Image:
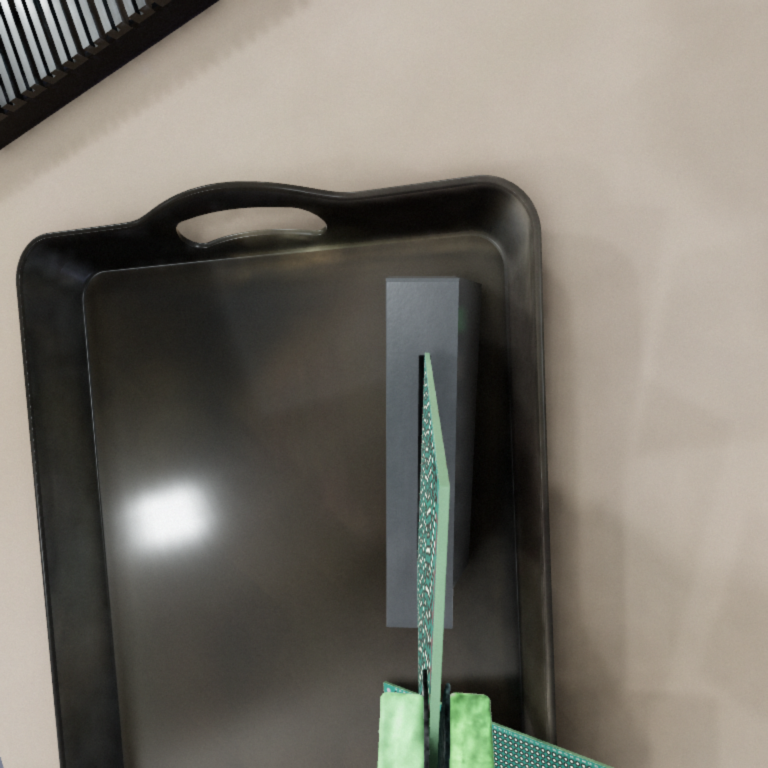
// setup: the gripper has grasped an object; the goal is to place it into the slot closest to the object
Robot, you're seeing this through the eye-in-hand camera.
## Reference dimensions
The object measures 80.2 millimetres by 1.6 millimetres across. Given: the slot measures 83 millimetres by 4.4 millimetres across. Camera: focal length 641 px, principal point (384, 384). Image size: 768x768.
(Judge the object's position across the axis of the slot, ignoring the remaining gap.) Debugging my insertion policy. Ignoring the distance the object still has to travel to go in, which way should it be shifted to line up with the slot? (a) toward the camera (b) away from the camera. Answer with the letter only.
b

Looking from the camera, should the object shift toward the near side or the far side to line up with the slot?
Far side

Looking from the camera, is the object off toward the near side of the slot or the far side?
Near side
